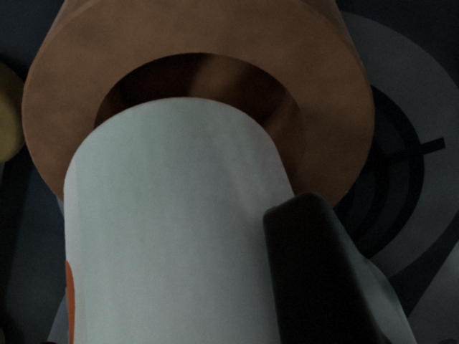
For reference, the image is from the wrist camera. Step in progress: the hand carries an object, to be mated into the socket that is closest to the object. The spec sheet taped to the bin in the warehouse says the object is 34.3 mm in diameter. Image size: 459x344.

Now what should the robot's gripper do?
Swing the object's back end 11° left, pivoting on its leading end. Shift the object 3.9 mm right and 2.9 mm closer to the camera. Then slide it straight in.
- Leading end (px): (175, 181)
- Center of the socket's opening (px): (200, 147)
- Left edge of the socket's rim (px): (93, 141)
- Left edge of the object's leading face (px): (66, 189)
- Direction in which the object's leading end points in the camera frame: [-0.21, -0.65, 0.73]
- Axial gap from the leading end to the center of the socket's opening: 5.4 mm
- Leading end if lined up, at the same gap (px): (200, 169)
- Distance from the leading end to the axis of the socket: 4.9 mm
